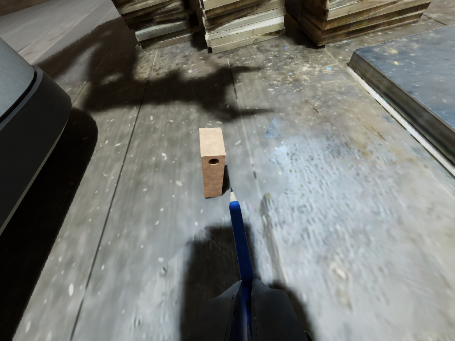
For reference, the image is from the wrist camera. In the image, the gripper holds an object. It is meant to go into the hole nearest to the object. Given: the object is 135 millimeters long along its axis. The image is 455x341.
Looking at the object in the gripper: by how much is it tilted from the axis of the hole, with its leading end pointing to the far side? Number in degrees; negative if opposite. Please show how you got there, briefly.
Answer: If it were straight, the object would be seen about 62° from end-on
It's seen about 63° from end-on
Its back end leans 63 - 62 = 1° to the far side, so its leading end points to the near side
Final answer: -1
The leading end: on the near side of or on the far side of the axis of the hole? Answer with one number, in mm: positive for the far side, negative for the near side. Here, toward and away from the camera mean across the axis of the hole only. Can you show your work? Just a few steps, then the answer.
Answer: Leading end at (231, 187), hole at (213, 162)
Gap along the axis ≈ 24.1 mm
Pushed straight in, it lands at (226, 161)
Its miss has a component of 1.2 px to the far side
Scale that way ≈ 0.75 px/mm
Offset = 1.2 / 0.75 = 1.6 mm
Final answer: 1.6
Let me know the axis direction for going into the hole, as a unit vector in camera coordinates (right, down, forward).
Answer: [-0.14, -0.82, 0.55]
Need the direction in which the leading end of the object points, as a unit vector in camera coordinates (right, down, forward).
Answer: [-0.15, -0.82, 0.55]
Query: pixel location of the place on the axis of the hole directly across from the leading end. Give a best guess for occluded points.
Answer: (216, 188)
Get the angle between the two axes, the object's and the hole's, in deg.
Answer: 1
